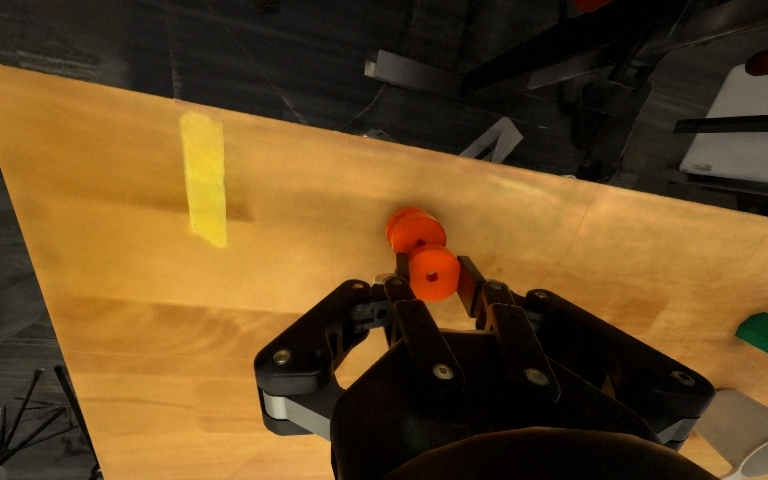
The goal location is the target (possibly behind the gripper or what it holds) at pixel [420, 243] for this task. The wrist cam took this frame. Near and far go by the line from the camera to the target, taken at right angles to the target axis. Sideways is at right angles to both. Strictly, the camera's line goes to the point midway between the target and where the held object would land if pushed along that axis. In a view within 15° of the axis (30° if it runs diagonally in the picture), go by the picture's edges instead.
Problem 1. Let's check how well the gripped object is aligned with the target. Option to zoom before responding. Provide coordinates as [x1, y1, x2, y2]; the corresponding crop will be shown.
[330, 190, 490, 350]
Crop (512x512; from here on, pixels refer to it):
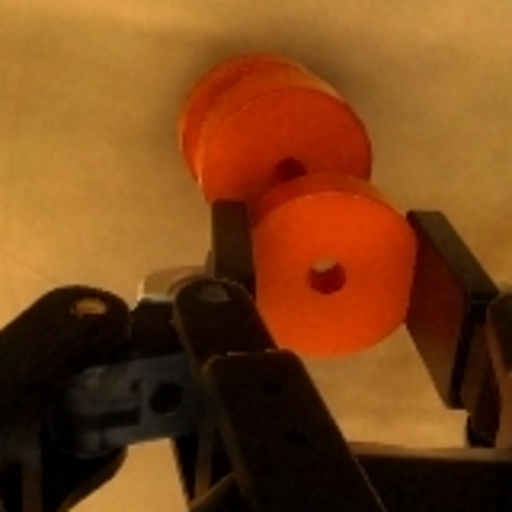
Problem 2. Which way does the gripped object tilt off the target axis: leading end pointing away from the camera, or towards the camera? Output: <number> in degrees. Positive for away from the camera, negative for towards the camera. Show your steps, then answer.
Leading end at (321, 254)
10 mm back along its center line: (328, 278)
If it were straight, that would be at (335, 279)
The difference has a component of 4.5 px towards the camera
At about 4.32 px/mm, that's 4.5 / 4.32 = 1.0 mm
Its back end leans asin(1.0 / 10) = 6° that way, so its leading end points away from the camera
Answer: 6
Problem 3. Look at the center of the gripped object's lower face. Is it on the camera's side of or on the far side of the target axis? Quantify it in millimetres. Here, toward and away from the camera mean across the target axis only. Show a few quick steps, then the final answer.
Leading end at (321, 254), target at (288, 172)
Gap along the axis ≈ 10.4 mm
Pushed straight on, it lands at (308, 231)
Its miss has a component of 61.0 px away from the camera
Scale that way ≈ 4.11 px/mm
Offset = 61.0 / 4.11 = 14.8 mm
Answer: far side, 14.8 mm
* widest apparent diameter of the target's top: 175 px
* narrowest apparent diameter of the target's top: 155 px
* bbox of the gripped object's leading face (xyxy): [232, 171, 412, 331]
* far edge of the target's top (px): (327, 237)
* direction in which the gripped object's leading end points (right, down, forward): [0.03, -0.35, 0.94]
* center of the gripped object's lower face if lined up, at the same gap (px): (301, 192)
